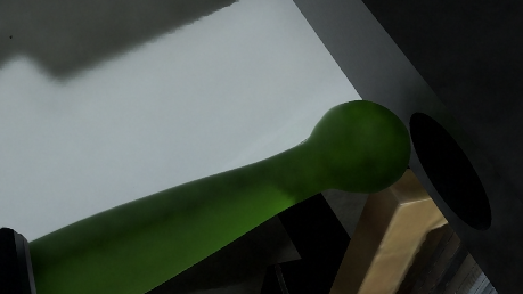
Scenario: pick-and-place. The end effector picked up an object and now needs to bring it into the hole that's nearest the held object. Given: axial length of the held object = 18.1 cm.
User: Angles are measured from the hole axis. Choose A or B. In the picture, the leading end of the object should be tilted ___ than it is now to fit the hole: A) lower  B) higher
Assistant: B
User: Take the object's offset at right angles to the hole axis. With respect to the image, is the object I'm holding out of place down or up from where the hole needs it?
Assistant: up
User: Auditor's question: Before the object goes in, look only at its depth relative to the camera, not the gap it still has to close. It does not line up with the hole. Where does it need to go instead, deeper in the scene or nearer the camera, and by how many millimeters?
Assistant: Nearer the camera, 1.2 mm
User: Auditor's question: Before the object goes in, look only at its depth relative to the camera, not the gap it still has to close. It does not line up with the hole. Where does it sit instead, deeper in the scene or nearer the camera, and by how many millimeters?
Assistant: Deeper in the scene, 1.2 mm
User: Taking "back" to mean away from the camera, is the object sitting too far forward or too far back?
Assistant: too far back
